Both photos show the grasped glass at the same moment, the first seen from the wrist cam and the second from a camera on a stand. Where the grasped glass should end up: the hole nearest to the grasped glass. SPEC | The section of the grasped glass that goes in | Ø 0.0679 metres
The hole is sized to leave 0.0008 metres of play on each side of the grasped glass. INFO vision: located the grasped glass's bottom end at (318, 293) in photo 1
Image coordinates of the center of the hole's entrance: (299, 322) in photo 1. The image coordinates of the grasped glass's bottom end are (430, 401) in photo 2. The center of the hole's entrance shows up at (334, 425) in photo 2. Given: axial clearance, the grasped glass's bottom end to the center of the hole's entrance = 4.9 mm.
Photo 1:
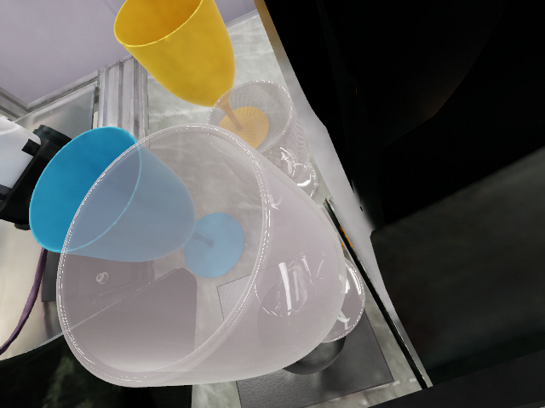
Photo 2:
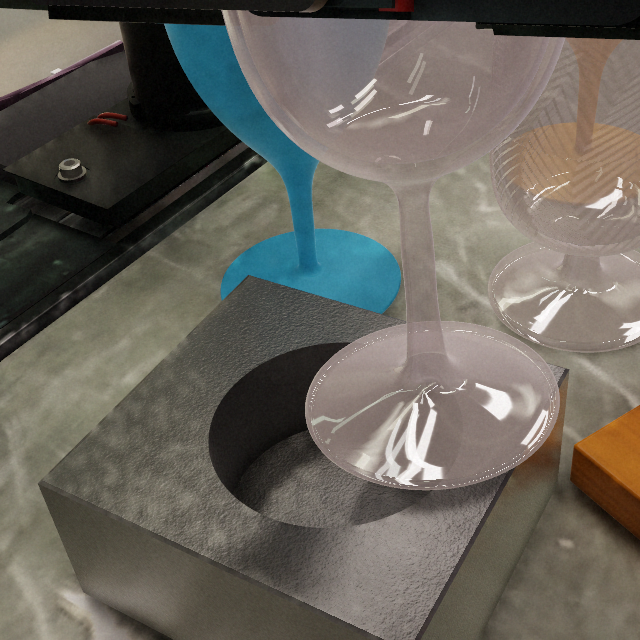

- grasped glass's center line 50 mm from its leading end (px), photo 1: (300, 286)
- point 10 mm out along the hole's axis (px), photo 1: (297, 322)
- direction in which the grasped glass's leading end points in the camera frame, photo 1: [0.37, 0.36, 0.86]
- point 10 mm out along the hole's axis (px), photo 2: (331, 399)
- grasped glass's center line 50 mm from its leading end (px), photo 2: (417, 242)
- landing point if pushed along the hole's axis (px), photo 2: (430, 414)
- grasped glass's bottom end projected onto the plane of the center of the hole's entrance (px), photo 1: (319, 293)

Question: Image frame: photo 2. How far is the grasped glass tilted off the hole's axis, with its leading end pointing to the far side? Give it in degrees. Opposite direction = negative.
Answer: -4

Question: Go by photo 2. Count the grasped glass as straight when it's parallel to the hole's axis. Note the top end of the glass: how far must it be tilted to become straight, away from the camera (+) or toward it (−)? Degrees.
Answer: -4°

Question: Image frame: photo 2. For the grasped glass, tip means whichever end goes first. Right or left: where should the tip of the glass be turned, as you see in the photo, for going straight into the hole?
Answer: left

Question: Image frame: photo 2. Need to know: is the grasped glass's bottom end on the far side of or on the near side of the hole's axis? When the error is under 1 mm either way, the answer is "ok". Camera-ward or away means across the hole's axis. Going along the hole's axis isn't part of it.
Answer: far side

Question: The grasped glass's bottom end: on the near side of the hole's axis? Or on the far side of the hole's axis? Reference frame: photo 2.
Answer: far side

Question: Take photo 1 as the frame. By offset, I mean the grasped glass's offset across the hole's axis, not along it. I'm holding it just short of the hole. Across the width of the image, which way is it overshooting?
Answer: To the right.

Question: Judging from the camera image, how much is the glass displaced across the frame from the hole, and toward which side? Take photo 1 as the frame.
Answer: 16.2 mm toward the right

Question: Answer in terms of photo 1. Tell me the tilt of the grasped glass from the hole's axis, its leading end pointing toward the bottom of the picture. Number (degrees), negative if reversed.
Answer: 1
